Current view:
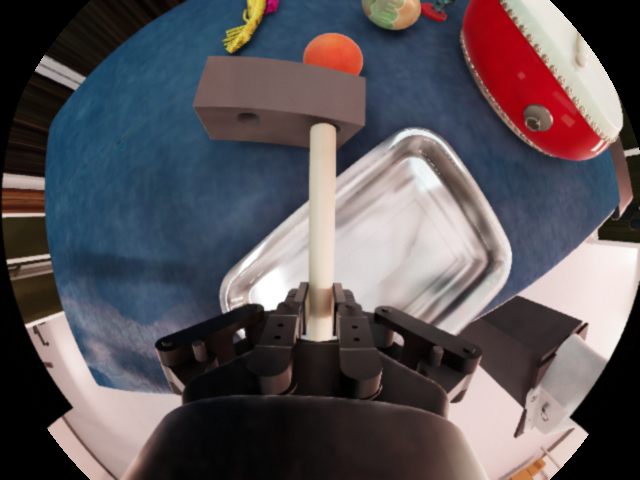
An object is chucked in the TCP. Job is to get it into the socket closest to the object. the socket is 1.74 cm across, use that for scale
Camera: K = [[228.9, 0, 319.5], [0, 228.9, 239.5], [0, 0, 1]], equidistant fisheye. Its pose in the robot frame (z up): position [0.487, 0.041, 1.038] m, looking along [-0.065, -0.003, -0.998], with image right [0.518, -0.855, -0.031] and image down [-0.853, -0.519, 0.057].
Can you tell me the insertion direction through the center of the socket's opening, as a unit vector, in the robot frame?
[0.89, 0.45, 0.00]

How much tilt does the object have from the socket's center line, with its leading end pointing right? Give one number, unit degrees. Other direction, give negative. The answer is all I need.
-3.5

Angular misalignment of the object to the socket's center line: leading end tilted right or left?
left

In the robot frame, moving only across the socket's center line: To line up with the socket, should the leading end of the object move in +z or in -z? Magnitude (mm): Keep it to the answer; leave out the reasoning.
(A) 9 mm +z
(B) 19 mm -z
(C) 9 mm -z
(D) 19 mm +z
C

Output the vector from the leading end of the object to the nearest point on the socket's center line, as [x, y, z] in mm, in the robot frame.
[1.5, -2.9, -9.3]

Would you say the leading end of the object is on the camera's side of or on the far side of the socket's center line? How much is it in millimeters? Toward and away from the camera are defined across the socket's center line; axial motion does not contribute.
camera's side, 9 mm

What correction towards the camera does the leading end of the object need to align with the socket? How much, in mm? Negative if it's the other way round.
-9

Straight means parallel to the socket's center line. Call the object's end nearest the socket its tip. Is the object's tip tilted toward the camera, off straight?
Yes.

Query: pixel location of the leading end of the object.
(323, 125)

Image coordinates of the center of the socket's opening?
(328, 128)

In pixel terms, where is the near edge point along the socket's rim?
(328, 123)

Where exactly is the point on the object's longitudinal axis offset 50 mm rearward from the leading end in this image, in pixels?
(322, 200)

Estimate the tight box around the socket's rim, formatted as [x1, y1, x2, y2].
[315, 123, 340, 133]

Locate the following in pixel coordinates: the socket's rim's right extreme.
(340, 129)

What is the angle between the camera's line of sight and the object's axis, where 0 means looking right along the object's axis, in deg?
70.3°

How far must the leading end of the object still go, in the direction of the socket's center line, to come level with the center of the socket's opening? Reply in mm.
2 mm

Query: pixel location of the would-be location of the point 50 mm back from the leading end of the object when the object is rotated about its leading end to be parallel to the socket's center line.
(317, 200)

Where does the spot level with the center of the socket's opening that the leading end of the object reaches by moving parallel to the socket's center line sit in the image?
(323, 122)
